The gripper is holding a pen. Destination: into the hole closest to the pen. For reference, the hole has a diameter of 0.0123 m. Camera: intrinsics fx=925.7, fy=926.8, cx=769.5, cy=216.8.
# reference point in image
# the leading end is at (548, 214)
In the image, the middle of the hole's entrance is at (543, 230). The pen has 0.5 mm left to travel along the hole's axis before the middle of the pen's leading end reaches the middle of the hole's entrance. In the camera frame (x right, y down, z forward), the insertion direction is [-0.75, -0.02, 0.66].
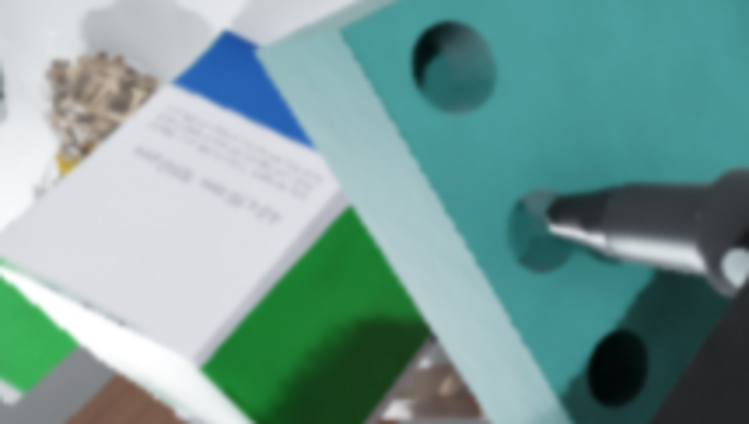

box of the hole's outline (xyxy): [506, 188, 578, 273]
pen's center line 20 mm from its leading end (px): (646, 223)
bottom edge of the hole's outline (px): (541, 273)
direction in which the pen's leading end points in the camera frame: [-0.79, -0.06, 0.61]
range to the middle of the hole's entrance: 13.8 cm
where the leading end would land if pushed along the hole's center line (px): (547, 214)

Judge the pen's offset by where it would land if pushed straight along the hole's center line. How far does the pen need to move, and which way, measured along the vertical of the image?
2.4 mm toward the bottom

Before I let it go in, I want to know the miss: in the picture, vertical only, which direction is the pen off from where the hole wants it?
Up

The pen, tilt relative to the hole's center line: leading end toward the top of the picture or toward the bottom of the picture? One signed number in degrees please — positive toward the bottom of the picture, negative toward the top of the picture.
-2

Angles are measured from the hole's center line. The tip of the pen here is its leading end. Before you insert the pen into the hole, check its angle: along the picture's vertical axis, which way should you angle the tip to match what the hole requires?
Down

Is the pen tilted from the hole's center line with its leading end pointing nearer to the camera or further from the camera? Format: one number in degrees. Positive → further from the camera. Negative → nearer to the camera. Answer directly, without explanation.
-4

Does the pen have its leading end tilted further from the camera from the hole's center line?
no
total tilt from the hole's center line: 4°
